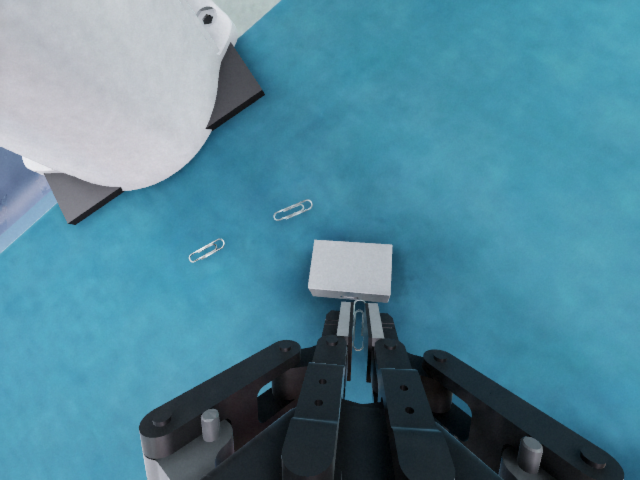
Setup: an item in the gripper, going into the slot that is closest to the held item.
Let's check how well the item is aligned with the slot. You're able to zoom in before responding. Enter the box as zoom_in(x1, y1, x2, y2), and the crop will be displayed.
zoom_in(320, 280, 420, 380)
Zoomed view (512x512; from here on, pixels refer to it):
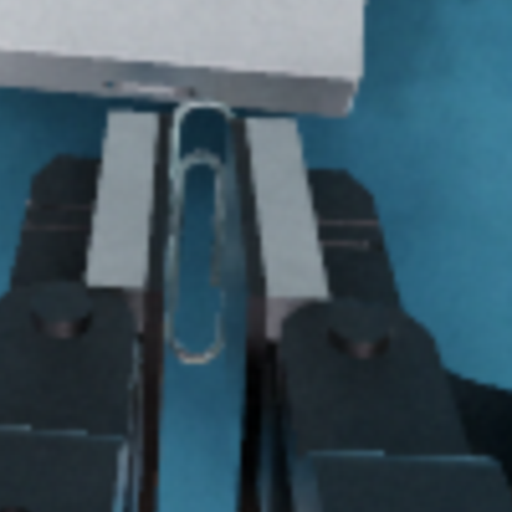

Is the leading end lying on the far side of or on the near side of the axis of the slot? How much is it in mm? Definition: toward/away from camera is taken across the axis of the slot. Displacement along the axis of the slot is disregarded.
Can't tell exactly from this view: somewhere between 7.0 mm to the near side and 4.0 mm to the far side. I'd look again from closer, or from another side.

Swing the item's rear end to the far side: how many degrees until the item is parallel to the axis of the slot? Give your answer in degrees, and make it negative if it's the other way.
-3.3

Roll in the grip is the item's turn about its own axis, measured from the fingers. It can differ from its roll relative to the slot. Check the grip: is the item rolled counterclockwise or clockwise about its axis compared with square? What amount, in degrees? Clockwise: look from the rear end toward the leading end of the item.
Can't tell exactly from this view: somewhere between 4.0° clockwise and 32.0° counterclockwise. I'd look again from closer, or from another side.

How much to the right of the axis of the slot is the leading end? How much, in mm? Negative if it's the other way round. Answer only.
+6.3

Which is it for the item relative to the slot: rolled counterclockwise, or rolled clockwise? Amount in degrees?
Unclear from this view: probably between 8.0° clockwise and 28.0° counterclockwise. I'd look again from closer, or from another side.
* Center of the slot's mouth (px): [150, 88]
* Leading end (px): [206, 97]
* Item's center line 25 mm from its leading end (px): [190, 333]
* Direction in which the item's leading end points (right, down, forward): [0.11, -0.94, 0.33]
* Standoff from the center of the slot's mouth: 1.4 mm
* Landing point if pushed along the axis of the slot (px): [207, 84]
